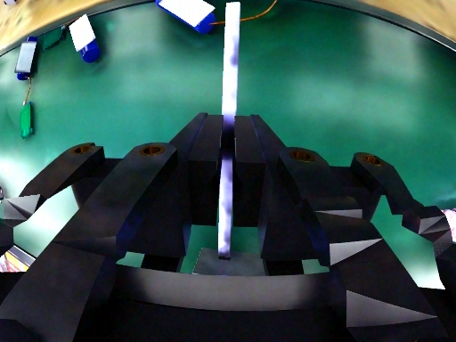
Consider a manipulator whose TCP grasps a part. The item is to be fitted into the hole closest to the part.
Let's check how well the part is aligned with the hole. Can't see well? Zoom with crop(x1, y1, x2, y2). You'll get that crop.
crop(170, 190, 270, 290)
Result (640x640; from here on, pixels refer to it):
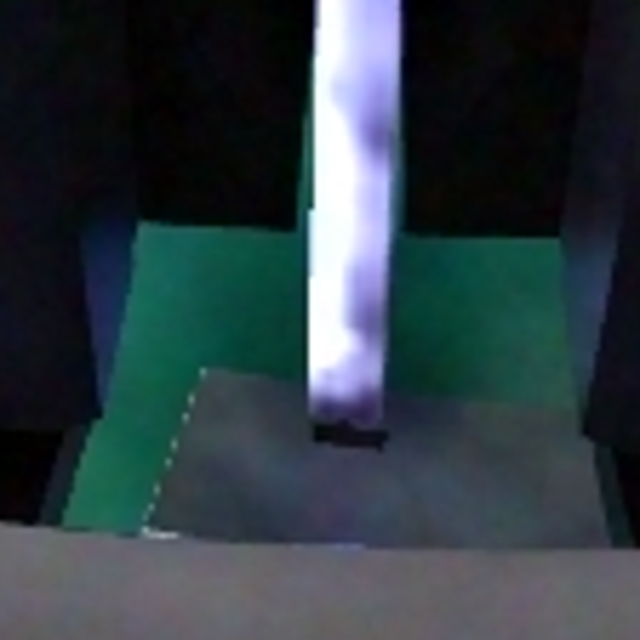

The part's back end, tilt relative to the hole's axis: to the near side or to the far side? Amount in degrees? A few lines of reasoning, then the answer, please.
Leading end at (346, 414)
30 mm back along its center line: (355, 141)
If it were straight, that would be at (353, 154)
The difference has a component of 14.0 px to the far side
At about 6.25 px/mm, that's 14.0 / 6.25 = 2.2 mm
Its back end leans asin(2.2 / 30) = 4° that way, so its leading end points to the near side
Answer: Far side, 4°

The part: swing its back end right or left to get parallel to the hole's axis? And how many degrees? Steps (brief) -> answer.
Leading end at (346, 414)
30 mm back along its center line: (355, 141)
If it were straight, that would be at (353, 154)
The difference has a component of 2.1 px right
At about 11.87 px/mm, that's 2.1 / 11.87 = 0.2 mm
Its back end leans asin(0.2 / 30) = 0° that way
Answer: 0°
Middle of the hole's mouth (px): (347, 436)
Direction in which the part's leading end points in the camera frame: [-0.04, 0.95, 0.30]
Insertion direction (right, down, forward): [-0.03, 0.93, 0.37]
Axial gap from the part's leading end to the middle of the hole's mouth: 2.7 mm
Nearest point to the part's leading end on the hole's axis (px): (347, 416)
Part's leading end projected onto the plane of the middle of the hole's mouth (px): (345, 434)
